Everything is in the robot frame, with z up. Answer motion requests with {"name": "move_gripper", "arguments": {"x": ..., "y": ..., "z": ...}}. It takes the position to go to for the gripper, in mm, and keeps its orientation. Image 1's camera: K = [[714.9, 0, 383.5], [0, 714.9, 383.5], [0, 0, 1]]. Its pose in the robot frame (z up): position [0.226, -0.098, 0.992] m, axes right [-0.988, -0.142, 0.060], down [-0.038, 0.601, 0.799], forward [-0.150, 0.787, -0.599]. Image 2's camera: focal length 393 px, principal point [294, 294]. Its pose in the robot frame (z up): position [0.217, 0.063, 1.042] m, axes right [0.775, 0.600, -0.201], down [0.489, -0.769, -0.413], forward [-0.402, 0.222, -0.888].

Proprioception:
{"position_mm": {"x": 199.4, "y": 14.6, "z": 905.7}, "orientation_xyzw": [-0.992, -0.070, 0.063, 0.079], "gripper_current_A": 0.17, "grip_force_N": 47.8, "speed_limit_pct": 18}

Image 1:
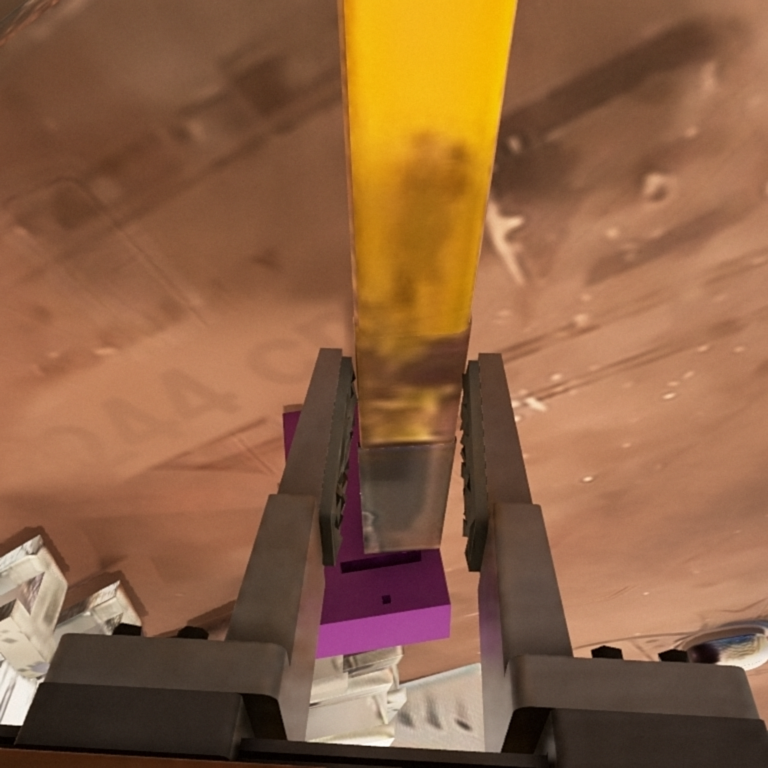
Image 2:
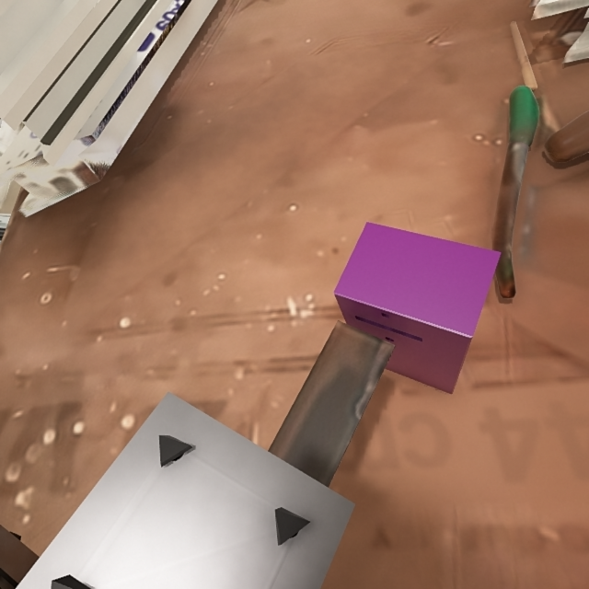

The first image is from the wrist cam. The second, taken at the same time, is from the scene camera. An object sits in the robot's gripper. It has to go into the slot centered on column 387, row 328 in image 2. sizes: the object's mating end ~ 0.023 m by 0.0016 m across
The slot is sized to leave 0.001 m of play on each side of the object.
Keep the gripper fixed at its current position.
{"name": "move_gripper", "arguments": {"x": 199.4, "y": 14.6, "z": 905.7}}
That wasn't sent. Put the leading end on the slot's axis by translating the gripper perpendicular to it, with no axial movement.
{"name": "move_gripper", "arguments": {"x": 206.1, "y": 16.0, "z": 907.6}}
